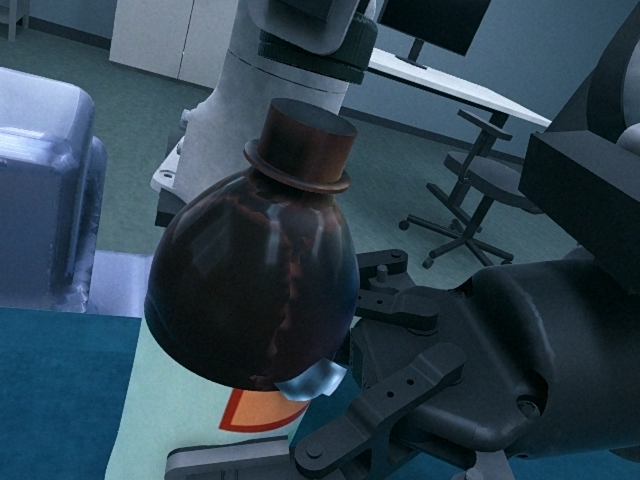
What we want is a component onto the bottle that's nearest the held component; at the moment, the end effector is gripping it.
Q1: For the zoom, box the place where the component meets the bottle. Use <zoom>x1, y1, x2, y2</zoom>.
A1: <zoom>180, 0, 410, 230</zoom>
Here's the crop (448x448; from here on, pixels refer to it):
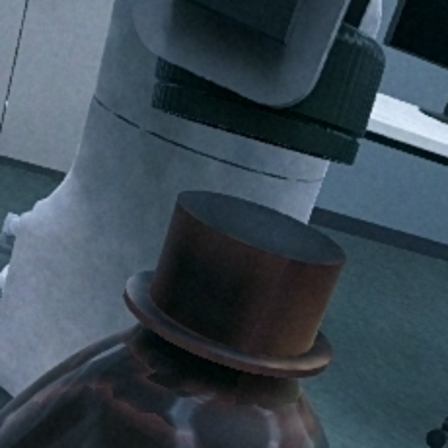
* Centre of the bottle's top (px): (263, 225)
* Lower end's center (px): (252, 137)
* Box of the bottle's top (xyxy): [177, 189, 346, 264]
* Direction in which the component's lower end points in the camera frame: [-0.26, 0.92, 0.30]
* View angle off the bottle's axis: 77°
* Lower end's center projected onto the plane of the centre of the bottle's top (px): (228, 209)
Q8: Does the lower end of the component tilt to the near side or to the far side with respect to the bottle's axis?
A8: Near side
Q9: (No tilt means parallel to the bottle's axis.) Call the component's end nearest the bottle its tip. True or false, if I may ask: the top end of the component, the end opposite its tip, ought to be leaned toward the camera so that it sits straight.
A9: True
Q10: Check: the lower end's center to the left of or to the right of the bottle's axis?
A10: Left
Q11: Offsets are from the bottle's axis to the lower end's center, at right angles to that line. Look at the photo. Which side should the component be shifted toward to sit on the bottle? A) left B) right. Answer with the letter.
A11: B
